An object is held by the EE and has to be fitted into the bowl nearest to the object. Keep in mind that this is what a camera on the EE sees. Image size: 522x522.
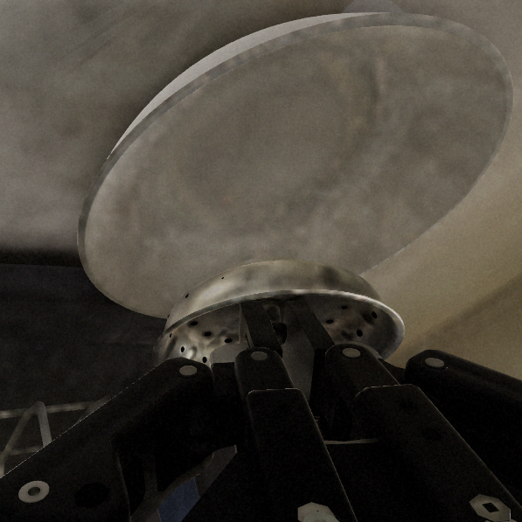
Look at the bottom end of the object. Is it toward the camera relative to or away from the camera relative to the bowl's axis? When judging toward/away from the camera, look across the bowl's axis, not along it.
Away
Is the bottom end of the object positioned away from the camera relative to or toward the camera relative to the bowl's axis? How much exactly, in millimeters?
Away, 13 mm
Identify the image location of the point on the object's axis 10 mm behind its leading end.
(268, 313)
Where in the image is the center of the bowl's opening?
(287, 220)
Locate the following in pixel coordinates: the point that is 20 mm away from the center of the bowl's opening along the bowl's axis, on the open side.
(307, 271)
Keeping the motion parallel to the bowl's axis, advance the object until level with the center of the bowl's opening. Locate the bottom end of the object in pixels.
(253, 254)
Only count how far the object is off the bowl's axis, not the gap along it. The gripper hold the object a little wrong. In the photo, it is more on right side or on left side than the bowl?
Left side
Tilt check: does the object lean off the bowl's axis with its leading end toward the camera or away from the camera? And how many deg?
Away, 7 degrees
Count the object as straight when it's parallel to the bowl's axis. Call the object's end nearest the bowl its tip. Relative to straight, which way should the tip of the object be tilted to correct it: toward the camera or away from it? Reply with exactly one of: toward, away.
toward
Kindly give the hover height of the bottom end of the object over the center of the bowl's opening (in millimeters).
14 mm
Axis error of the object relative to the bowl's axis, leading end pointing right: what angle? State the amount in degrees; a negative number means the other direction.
10
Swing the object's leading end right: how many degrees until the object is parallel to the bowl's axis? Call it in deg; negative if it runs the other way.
-10
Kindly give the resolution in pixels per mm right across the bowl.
3.1
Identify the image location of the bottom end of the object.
(265, 287)
